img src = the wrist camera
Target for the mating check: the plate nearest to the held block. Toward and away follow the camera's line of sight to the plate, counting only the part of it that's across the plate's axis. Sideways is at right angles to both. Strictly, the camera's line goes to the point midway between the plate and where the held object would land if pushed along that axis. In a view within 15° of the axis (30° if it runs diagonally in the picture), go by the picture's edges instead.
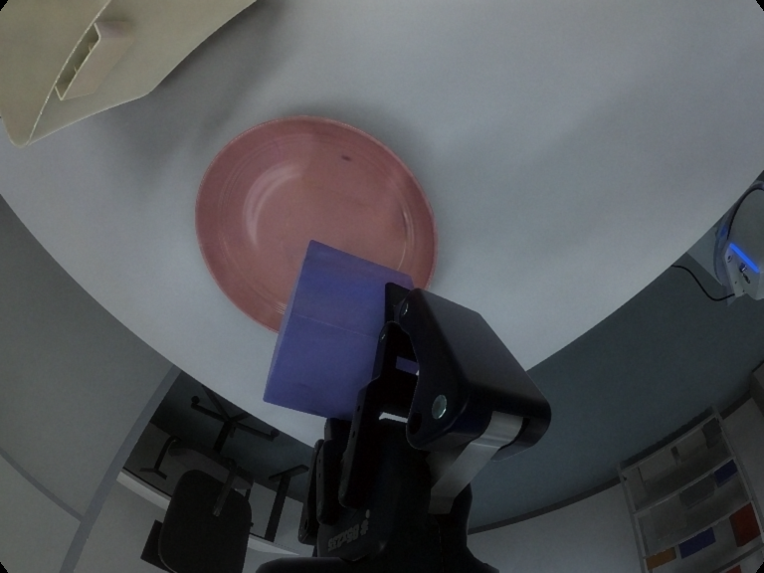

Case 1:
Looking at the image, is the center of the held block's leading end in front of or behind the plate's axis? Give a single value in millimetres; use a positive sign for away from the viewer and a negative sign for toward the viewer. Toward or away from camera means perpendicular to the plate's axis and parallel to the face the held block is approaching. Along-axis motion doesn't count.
-21
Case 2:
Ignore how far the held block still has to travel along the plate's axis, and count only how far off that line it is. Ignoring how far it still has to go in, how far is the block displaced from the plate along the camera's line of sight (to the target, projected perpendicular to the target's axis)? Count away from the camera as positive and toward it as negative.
-21 mm
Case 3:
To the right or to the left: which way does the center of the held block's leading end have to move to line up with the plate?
Left
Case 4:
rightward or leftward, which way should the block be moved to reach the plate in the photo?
leftward
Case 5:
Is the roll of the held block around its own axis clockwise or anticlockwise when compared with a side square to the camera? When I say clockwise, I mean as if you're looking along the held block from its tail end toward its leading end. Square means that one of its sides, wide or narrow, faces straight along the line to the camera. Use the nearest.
Clockwise
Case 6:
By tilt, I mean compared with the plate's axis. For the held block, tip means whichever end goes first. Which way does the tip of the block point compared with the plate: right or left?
Left
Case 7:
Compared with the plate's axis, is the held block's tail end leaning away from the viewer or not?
No
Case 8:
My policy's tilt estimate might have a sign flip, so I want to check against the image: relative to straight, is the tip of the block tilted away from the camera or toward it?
The tip is tilted away from the camera.
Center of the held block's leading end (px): [342, 299]
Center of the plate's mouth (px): [304, 249]
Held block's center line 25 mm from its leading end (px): [340, 328]
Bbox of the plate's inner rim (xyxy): [197, 120, 433, 343]
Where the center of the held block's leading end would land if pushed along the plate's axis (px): [359, 249]
